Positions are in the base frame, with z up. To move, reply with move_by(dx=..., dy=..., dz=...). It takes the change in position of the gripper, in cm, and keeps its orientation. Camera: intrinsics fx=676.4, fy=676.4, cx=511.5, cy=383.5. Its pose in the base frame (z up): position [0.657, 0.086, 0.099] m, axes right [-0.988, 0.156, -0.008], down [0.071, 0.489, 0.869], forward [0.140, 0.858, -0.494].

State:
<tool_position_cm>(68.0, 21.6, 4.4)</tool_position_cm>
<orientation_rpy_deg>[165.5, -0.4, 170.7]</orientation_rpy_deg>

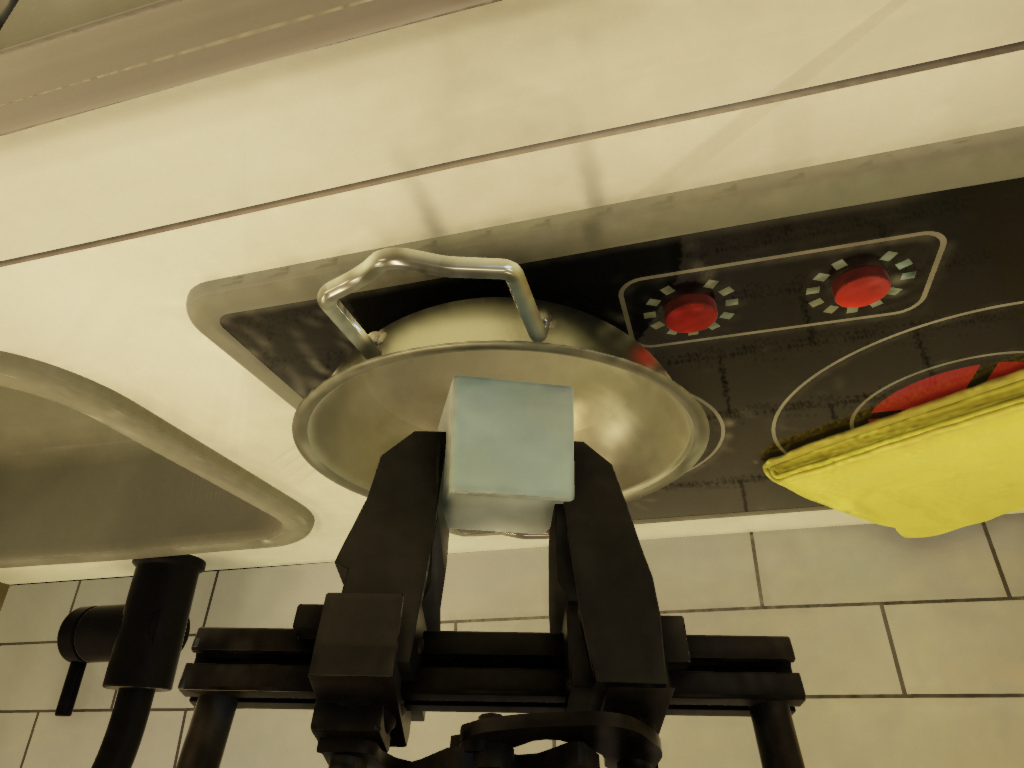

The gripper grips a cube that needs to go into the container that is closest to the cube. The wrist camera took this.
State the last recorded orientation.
[165.5, -0.4, 170.7]
